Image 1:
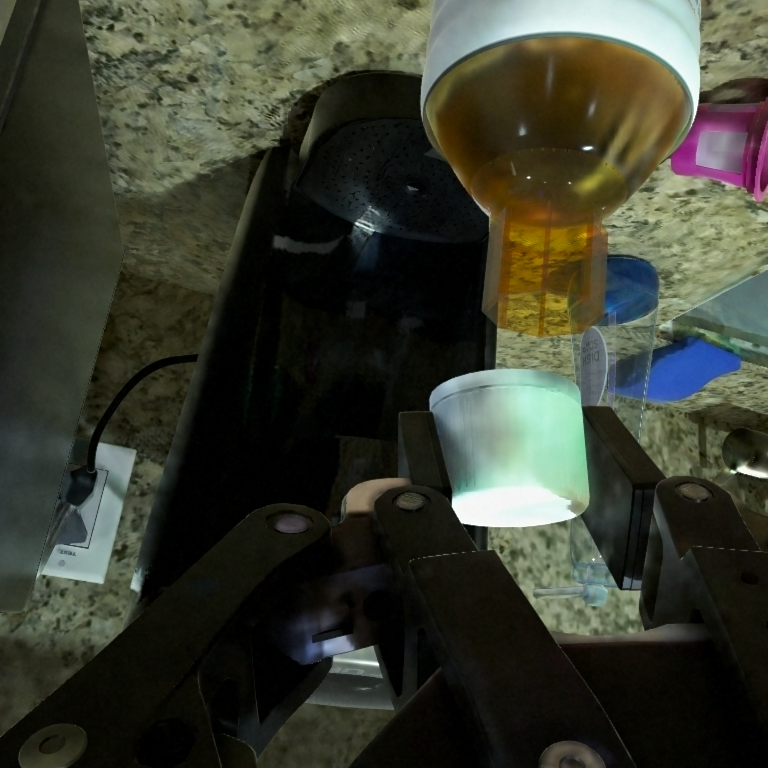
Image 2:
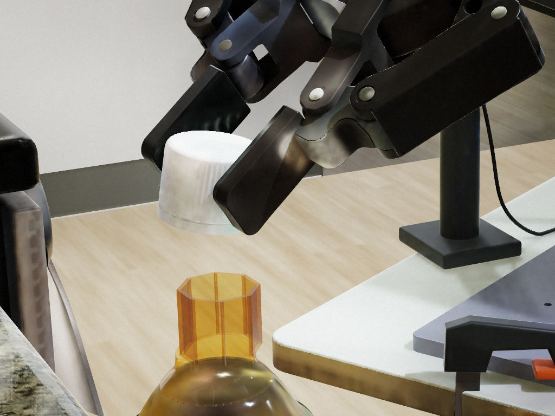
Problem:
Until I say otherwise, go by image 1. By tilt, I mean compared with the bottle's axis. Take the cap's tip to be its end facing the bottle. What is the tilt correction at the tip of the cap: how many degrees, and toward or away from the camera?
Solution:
4° toward the camera

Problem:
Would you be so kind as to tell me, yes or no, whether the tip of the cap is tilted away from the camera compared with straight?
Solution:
Yes

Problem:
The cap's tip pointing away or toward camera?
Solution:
away

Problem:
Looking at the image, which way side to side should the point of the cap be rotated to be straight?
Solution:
Right

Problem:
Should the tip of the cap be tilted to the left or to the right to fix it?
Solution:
The tip should be tilted to the right.

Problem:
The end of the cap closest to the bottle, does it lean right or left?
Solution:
It leans left.

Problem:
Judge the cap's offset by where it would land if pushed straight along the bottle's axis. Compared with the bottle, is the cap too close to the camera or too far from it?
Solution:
Too close

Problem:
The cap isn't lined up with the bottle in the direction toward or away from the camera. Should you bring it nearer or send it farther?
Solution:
Farther

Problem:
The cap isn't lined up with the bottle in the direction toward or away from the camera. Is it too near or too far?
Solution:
Too near

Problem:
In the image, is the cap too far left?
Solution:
Yes
